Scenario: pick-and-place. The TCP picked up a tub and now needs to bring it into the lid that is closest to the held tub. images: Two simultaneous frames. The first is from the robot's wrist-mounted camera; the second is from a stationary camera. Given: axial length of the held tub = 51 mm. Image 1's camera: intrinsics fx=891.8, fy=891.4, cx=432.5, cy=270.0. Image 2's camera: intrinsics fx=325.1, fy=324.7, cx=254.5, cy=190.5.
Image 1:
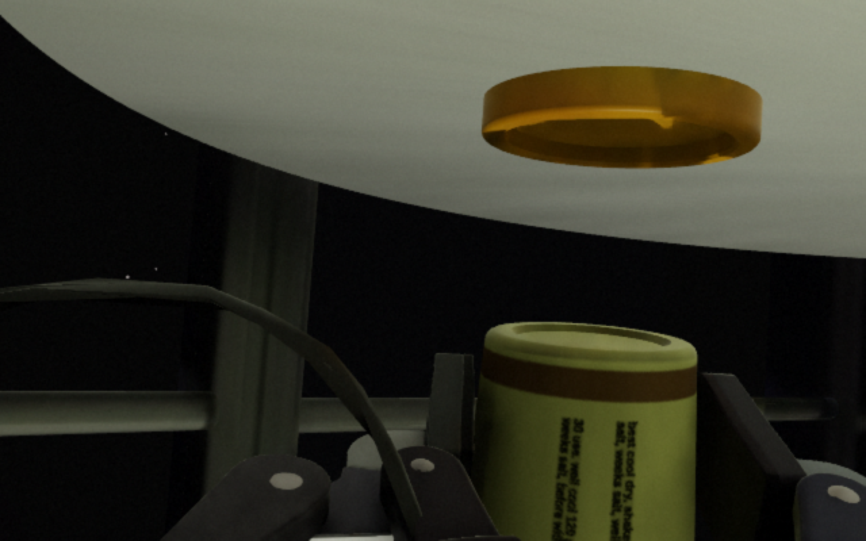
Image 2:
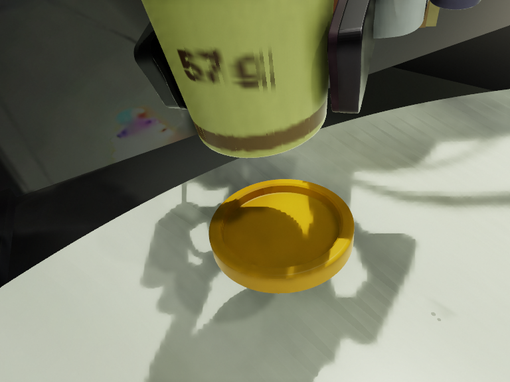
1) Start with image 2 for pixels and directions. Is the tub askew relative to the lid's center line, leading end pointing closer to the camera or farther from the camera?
farther
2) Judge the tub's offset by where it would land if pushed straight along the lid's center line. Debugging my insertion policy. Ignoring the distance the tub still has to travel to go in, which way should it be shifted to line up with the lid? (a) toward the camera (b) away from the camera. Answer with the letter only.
a
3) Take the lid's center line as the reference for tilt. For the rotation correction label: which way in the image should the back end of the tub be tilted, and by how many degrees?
Right, 2°
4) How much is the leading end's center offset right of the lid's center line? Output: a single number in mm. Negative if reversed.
-2.0
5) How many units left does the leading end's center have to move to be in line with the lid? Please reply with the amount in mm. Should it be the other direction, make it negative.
-2.0
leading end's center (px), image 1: (589,334)
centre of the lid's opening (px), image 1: (616,143)
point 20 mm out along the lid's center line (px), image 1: (610,250)
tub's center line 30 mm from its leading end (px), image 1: (578,497)
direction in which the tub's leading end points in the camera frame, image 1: [0.05, -1.00, -0.07]
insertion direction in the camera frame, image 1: [0.07, -1.00, 0.06]
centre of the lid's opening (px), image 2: (279,219)
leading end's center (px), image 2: (261,121)
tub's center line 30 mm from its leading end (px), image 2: (243,10)
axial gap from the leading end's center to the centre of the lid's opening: 35.8 mm
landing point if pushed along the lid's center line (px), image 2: (272,212)
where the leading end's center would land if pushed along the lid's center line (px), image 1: (601,139)
